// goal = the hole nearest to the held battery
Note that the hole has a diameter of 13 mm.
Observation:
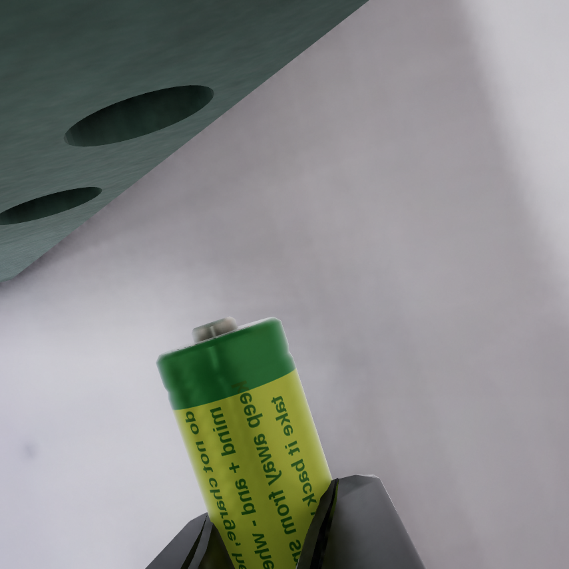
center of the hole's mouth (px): [139, 117]
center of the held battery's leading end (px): [211, 322]
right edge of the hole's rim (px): [214, 93]
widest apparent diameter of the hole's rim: 157 px
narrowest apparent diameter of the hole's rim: 40 px
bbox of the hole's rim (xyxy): [63, 85, 213, 146]
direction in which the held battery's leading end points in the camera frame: [-0.32, -0.94, -0.13]
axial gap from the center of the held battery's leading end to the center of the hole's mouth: 17.8 mm
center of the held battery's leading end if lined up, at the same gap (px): [205, 323]
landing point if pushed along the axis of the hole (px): [138, 94]
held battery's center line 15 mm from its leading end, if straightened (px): [269, 502]
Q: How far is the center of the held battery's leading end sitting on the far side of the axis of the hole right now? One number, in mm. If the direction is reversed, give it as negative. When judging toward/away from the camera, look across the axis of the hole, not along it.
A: -6.7
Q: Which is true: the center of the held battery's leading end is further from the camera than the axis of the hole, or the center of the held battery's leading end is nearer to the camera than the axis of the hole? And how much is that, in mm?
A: nearer, 6.7 mm
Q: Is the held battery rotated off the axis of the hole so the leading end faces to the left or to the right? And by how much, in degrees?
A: left, 1°
